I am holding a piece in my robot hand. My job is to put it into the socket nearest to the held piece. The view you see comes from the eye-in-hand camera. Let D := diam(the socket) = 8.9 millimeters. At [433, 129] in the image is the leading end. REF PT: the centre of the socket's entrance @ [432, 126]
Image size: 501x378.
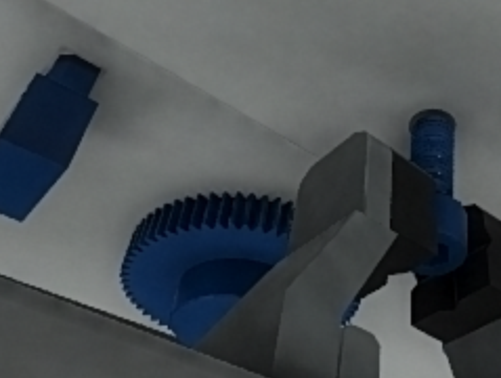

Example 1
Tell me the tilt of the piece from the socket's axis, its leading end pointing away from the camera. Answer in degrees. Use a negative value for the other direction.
+1
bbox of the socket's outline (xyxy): [409, 109, 455, 141]
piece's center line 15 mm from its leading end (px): [430, 190]
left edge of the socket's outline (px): [408, 127]
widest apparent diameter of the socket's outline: 46 px
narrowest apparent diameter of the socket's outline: 32 px
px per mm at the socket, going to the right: 5.2
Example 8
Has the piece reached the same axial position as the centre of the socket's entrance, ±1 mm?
yes
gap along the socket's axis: 0.9 mm
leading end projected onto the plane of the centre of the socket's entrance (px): [433, 126]
